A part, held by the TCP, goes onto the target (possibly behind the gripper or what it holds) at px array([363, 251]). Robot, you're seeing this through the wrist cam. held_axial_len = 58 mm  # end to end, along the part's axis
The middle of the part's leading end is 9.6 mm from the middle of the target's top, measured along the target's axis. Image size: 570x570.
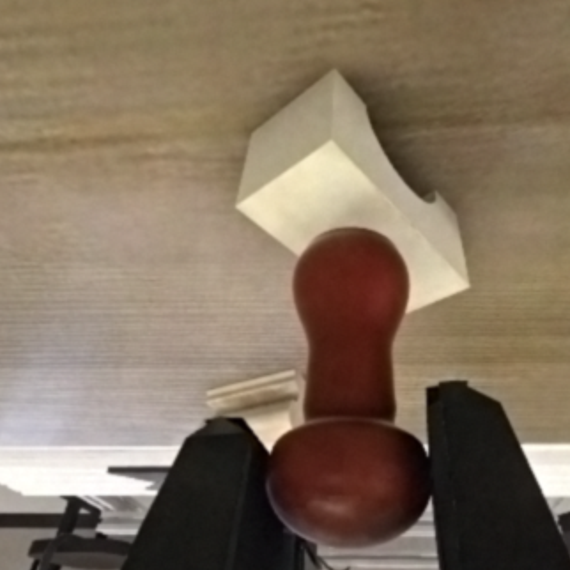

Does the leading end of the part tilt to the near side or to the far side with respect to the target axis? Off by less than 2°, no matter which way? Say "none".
near side
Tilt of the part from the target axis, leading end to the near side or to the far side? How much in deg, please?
3° to the near side
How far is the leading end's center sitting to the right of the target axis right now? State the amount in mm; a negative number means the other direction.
-2.9
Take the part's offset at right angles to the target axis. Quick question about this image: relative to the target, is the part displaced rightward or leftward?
It's displaced leftward.
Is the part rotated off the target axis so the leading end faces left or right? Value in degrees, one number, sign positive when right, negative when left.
0
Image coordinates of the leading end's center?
x=351, y=257
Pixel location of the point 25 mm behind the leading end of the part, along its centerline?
x=350, y=356
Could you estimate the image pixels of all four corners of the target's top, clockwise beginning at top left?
x=233, y=207, x=331, y=139, x=471, y=288, x=384, y=324
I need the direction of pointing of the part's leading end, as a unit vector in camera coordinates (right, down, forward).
[0.02, -0.82, 0.58]
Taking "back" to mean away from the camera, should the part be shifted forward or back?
back
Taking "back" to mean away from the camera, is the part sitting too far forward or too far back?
too far forward
